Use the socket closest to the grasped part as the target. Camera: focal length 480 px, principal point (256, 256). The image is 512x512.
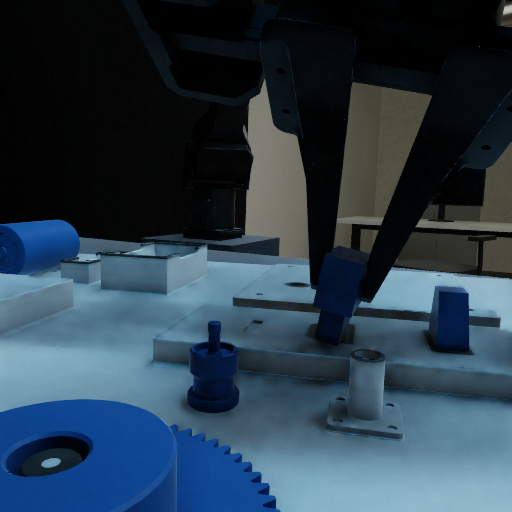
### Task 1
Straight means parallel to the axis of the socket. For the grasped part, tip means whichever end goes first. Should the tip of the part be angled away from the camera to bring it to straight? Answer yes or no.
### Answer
no

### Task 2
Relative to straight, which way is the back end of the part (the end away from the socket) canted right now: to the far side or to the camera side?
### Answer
Camera side

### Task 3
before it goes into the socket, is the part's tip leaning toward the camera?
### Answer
no

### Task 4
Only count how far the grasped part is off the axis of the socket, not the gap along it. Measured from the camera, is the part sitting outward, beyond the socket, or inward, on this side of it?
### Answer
Inward

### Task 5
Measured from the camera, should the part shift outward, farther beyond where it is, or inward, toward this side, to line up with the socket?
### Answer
Outward

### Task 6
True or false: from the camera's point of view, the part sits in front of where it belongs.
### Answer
True

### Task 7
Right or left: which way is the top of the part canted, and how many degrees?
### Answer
Right, 10 degrees

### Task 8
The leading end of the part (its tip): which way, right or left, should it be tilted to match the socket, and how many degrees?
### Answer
Right, 10°

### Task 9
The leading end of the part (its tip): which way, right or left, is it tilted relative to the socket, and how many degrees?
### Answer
Left, 10°
